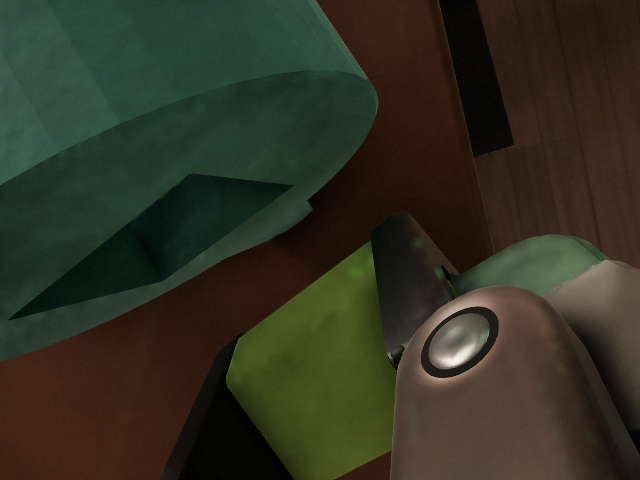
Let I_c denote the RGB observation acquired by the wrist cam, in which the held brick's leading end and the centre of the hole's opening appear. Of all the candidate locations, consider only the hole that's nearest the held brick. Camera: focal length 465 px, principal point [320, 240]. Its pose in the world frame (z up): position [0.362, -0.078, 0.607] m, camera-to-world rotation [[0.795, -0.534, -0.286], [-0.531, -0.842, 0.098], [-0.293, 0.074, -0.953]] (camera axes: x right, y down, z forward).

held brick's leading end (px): [317, 280]
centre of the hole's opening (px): [172, 242]
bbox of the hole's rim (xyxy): [5, 173, 294, 321]
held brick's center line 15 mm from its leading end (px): [371, 353]
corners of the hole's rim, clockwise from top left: [5, 321], [190, 173], [294, 185], [162, 281]
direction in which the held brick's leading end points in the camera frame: [-0.59, -0.80, 0.07]
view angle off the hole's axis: 76 deg
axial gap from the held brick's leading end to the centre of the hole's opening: 17.7 mm
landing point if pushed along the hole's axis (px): [262, 192]
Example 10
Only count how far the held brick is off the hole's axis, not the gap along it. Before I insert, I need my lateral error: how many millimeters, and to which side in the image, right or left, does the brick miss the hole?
17.0 mm, right
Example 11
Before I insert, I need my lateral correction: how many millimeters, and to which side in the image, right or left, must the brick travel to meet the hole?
17.0 mm, left
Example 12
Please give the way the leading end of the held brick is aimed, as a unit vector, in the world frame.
[-0.07, 1.00, 0.04]
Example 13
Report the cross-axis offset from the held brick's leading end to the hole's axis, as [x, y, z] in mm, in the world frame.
[-15.0, 0.0, 8.2]
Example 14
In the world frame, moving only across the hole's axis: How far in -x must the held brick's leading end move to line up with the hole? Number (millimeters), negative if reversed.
15.0
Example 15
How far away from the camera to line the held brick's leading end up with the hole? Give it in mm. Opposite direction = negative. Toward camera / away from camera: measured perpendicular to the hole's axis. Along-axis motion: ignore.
-0.8
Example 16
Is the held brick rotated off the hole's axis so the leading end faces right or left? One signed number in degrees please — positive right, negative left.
-4
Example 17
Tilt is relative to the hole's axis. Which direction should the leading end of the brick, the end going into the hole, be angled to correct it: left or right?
right
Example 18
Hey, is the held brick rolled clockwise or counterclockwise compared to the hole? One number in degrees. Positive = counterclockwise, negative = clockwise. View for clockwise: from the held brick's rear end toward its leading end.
6
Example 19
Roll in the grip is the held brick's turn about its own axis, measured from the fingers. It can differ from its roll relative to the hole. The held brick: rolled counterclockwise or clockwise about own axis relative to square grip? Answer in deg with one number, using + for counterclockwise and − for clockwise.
7
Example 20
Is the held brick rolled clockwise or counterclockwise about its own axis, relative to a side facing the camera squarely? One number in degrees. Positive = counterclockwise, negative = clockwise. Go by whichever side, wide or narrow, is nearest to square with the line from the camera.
26
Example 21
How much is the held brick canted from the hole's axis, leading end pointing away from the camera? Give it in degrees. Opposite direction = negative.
-1
